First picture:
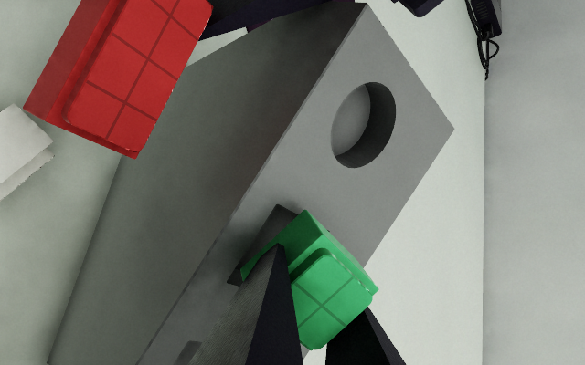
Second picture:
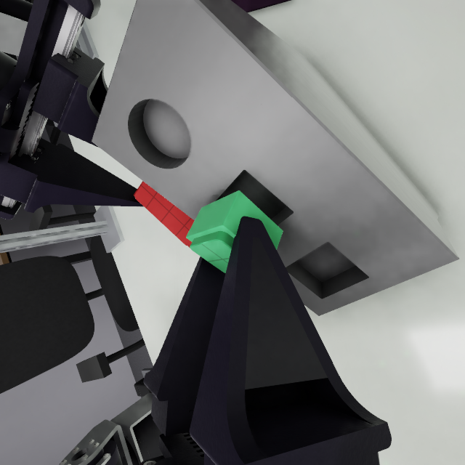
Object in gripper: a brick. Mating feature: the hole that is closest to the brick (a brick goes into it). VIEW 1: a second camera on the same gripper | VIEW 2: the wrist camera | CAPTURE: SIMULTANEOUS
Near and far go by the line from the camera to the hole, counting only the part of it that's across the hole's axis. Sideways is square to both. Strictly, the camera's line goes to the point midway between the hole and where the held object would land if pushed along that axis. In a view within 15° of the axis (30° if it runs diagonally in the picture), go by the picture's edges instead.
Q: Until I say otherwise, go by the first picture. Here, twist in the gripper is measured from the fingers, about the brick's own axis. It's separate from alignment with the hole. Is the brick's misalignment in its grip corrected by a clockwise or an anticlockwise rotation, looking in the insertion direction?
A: Anticlockwise
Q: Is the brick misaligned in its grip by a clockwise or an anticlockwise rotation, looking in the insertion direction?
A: Clockwise
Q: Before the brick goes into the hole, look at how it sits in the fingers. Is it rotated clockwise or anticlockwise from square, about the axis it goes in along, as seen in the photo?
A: It's rotated clockwise from square.
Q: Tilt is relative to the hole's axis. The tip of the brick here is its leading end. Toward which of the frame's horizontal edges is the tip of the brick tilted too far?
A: Toward the top edge
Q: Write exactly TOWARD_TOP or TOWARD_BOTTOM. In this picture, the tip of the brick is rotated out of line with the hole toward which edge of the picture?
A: TOWARD_TOP
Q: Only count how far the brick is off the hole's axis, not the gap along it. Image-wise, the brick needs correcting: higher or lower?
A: Lower
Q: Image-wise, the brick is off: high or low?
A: High
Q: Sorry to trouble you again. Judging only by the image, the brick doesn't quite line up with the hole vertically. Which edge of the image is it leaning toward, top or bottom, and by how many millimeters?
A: Top, 2.3 mm
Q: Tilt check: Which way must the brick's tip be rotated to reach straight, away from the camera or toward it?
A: The tip must be rotated 18° toward the camera.
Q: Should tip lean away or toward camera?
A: toward
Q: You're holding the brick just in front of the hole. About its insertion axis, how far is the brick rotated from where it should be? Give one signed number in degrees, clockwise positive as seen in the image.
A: +11°
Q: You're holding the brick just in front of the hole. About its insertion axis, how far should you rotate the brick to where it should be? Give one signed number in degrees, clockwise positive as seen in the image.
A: -11°
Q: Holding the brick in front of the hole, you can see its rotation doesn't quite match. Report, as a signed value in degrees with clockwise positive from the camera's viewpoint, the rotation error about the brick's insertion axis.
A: +11 degrees
